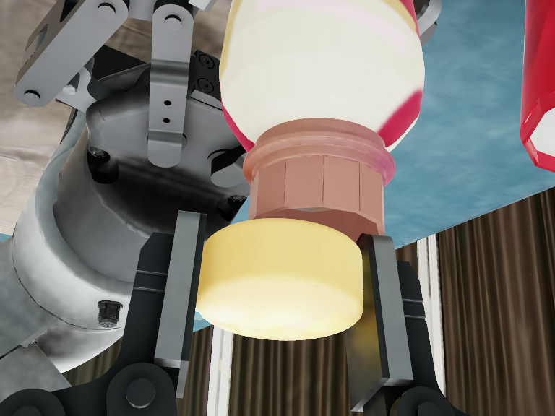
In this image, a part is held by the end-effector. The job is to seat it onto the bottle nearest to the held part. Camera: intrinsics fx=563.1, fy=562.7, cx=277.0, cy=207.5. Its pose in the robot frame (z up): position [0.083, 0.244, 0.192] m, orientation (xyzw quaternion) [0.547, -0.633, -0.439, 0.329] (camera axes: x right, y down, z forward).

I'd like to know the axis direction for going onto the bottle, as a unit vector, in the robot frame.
[0.00, 0.00, -1.00]
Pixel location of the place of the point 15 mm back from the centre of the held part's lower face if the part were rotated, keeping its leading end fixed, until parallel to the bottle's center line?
[279, 312]
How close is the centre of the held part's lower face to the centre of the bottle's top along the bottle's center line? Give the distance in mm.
4.5 mm
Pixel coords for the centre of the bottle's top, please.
[315, 233]
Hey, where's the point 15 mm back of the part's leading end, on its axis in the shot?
[280, 310]
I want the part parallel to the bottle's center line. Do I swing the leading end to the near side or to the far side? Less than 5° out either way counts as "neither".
near side
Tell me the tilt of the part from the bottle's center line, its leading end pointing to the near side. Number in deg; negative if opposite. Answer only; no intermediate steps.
-7
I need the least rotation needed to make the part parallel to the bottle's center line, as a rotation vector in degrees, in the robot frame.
[-3, -7, 0]
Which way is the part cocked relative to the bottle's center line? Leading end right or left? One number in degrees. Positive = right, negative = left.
-1
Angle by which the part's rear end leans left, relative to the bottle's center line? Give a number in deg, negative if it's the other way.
-1
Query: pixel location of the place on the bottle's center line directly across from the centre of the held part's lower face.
[315, 250]
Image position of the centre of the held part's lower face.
[283, 251]
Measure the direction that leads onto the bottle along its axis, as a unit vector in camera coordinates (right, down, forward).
[0.06, -0.91, 0.40]
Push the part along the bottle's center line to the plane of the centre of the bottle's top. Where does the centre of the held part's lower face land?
[284, 234]
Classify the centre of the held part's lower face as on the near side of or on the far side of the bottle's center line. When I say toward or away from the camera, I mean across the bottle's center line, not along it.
far side
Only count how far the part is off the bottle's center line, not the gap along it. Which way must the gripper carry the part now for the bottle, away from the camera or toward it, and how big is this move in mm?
Toward the camera, 1.9 mm.
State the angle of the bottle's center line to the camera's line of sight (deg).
69°
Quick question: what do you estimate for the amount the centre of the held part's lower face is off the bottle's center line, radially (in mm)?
7.9 mm
